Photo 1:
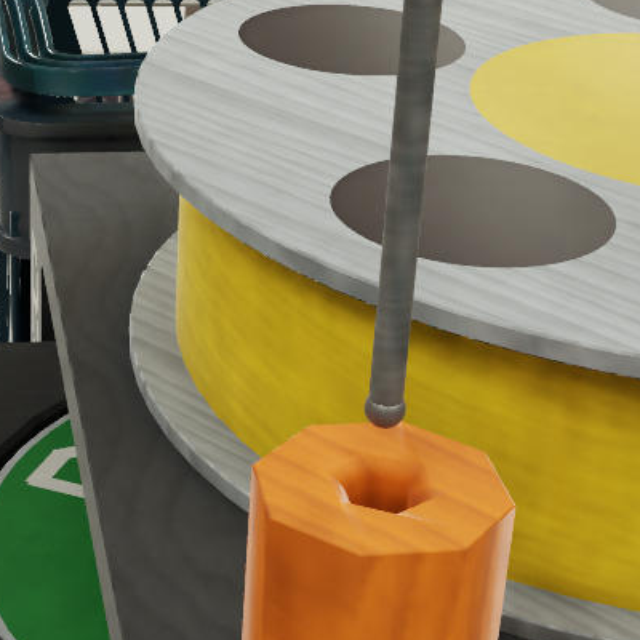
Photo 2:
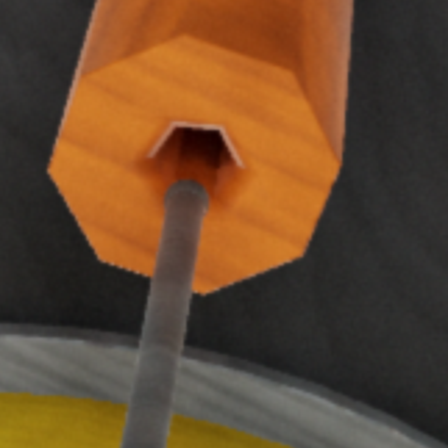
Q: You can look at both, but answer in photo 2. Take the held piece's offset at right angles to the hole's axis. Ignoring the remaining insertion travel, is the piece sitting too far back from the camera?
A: No.
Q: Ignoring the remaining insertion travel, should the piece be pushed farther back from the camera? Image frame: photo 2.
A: Yes.
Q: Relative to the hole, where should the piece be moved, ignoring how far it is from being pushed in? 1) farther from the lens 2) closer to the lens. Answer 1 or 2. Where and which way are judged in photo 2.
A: 1
